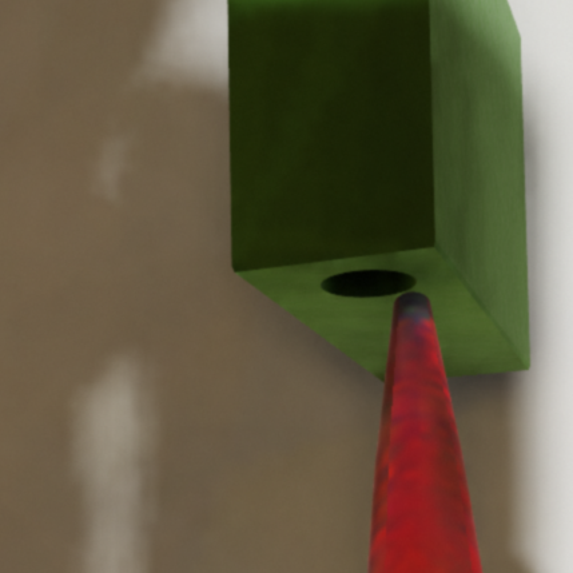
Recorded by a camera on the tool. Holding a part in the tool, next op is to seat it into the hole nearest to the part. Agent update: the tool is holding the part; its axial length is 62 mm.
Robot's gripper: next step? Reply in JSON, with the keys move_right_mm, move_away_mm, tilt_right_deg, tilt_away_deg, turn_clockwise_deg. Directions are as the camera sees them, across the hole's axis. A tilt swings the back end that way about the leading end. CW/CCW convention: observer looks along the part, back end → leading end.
{"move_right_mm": -4.2, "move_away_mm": 2.1, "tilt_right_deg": -1, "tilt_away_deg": 30, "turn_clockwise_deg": 0}

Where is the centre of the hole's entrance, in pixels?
(368, 284)

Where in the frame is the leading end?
(411, 304)

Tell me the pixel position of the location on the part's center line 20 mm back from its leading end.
(419, 464)

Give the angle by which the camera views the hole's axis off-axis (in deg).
73

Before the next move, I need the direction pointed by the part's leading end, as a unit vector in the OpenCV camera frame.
[0.00, -0.84, 0.54]

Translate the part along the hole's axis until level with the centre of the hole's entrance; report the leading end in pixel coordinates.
(411, 276)

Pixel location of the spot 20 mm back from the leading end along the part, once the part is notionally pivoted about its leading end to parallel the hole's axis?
(416, 507)
